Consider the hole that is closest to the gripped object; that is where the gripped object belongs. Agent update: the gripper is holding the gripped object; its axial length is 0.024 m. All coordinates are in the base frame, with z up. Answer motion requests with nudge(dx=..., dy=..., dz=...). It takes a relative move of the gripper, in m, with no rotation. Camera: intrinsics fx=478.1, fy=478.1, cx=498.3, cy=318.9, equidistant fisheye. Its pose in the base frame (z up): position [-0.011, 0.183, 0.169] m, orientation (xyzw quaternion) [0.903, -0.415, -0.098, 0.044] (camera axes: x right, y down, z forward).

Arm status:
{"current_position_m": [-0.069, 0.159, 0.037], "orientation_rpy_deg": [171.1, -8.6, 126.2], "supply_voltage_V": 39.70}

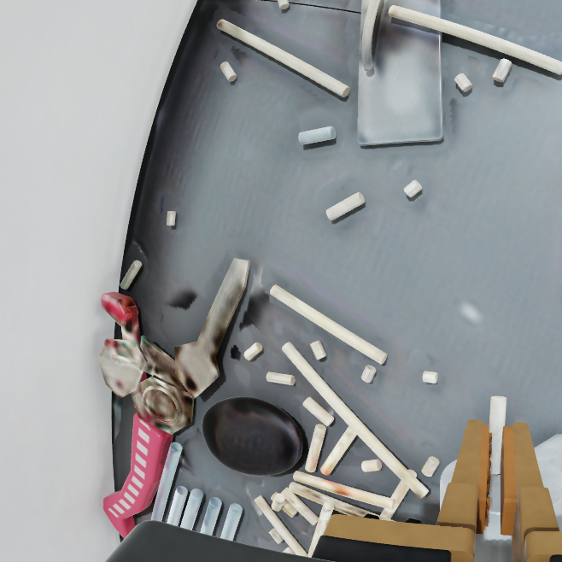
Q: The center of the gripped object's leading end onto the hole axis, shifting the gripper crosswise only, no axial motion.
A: nudge(dx=0.002, dy=-0.003, dz=0.002)
